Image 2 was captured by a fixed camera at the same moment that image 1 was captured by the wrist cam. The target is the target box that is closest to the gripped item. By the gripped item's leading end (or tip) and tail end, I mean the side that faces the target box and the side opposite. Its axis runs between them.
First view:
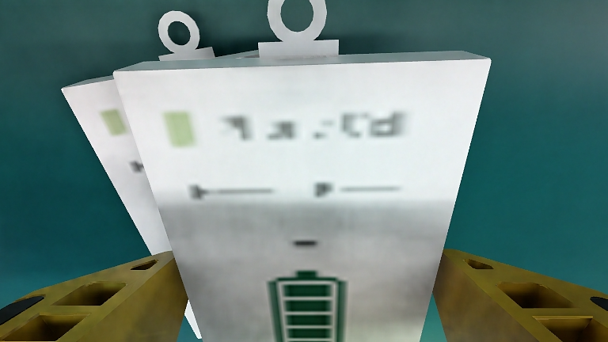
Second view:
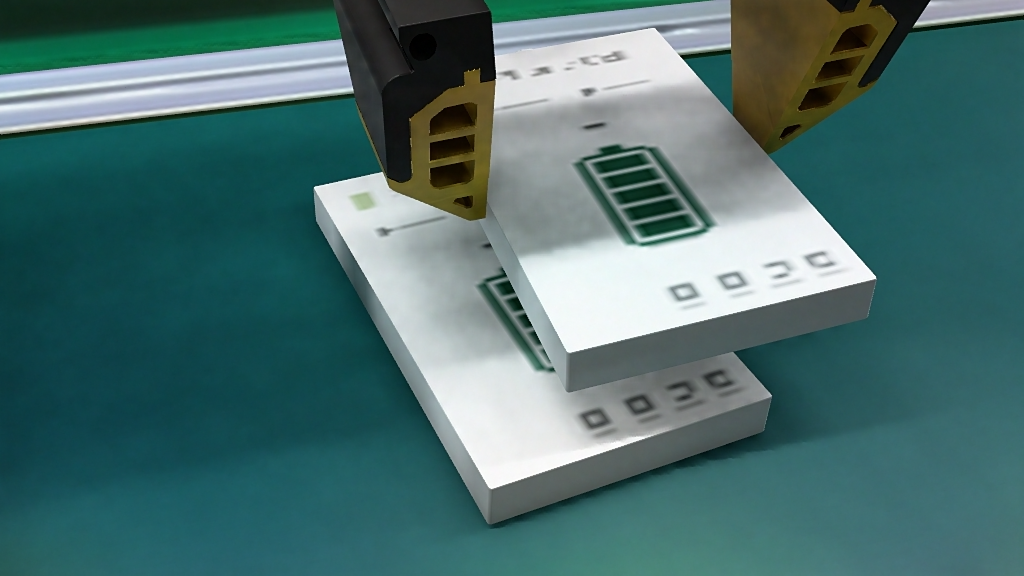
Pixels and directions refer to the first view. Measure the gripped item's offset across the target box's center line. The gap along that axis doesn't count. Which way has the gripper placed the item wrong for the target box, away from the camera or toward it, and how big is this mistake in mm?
Toward the camera, 8.5 mm.
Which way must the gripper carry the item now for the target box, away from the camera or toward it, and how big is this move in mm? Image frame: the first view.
Away from the camera, 8.5 mm.
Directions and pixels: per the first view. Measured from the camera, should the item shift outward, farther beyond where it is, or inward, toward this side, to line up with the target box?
Outward
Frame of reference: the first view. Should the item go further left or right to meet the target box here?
left
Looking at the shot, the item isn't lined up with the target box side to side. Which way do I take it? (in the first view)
Left
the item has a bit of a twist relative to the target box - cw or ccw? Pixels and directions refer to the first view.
cw
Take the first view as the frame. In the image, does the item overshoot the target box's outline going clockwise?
Yes.
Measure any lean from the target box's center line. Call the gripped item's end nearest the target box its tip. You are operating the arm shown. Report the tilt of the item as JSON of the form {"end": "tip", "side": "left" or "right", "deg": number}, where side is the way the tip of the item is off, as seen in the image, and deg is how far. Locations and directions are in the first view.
{"end": "tip", "side": "right", "deg": 3}
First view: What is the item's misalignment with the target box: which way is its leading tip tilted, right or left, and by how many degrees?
Right, 3 degrees
